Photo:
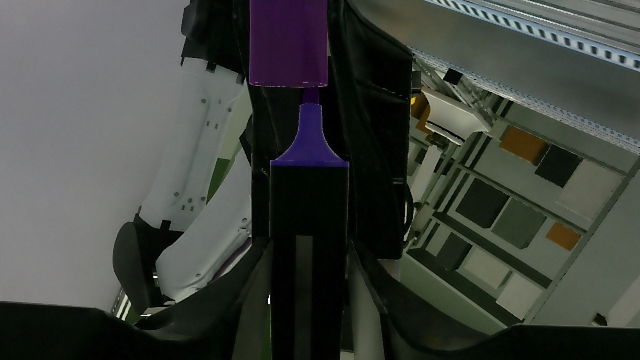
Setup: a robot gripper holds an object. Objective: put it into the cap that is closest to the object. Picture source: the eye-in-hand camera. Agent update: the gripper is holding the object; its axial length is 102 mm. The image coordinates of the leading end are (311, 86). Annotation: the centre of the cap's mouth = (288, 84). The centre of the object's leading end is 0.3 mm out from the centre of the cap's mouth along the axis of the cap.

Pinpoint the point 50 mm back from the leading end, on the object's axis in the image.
(308, 229)
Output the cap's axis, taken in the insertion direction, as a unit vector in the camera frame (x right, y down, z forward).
[0.02, -0.99, -0.12]
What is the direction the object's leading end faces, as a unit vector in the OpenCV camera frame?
[0.02, -1.00, -0.04]
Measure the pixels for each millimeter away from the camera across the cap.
0.3
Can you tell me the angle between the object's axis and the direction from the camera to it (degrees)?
80 degrees
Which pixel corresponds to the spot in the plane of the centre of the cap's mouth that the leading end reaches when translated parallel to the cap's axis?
(311, 85)
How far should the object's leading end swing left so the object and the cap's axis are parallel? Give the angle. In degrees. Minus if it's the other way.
+1
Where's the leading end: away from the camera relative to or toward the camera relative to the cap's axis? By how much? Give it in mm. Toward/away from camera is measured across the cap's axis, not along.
Can't tell exactly from this view: somewhere between 11.0 mm toward and 3.0 mm away. I'd look again from closer, or from another side.
